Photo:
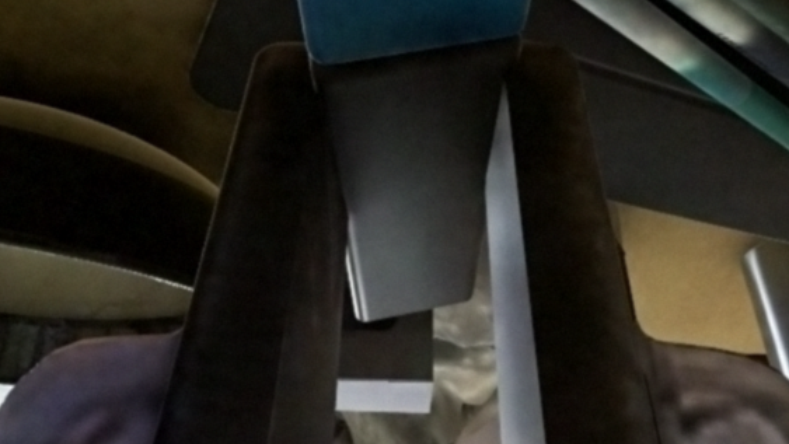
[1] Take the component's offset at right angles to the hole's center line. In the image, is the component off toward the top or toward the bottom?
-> Bottom
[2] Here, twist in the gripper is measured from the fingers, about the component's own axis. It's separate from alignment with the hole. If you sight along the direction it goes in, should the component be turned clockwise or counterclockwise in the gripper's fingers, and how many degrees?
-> Clockwise, 13 degrees
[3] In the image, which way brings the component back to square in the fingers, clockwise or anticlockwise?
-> clockwise
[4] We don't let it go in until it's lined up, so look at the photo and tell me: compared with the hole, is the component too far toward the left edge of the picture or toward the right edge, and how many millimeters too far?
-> Toward the right edge, 14.4 mm
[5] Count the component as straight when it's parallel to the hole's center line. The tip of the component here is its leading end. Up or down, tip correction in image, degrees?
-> Up 5°
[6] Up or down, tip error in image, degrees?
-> Down 5°
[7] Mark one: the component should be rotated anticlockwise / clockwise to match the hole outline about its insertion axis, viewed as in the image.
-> clockwise
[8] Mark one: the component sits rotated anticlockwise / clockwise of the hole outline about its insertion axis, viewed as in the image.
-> anticlockwise
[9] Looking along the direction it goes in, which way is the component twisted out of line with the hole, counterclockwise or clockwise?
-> It's twisted 13° counterclockwise out of line.
